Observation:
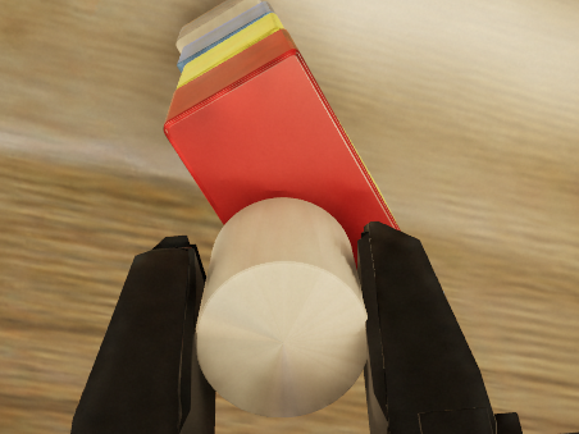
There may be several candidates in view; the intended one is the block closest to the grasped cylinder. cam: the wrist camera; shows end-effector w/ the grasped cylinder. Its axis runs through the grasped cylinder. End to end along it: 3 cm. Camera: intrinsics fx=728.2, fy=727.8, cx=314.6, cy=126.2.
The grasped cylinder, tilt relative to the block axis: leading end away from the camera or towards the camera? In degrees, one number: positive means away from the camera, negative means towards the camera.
2

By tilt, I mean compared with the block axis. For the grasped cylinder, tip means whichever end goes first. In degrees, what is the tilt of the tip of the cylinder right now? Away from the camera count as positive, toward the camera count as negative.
+2°

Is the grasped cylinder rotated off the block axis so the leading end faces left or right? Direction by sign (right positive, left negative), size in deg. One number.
3

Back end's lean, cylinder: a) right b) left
b

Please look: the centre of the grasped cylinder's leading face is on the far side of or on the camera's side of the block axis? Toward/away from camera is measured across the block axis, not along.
far side

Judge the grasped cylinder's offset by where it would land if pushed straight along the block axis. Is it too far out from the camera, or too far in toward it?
Too far out from the camera, 9.0 mm.

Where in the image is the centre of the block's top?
(304, 214)

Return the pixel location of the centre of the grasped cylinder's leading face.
(282, 263)

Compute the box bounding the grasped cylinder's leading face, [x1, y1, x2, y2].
[210, 196, 352, 327]

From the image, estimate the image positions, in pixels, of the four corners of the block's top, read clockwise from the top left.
(157, 126), (297, 46), (436, 293), (311, 362)

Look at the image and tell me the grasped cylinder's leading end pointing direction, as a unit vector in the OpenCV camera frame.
[-0.05, -0.25, 0.97]

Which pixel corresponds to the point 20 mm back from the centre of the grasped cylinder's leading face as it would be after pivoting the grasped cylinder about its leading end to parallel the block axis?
(289, 313)

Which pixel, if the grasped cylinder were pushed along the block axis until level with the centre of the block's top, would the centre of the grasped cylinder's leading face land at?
(281, 260)
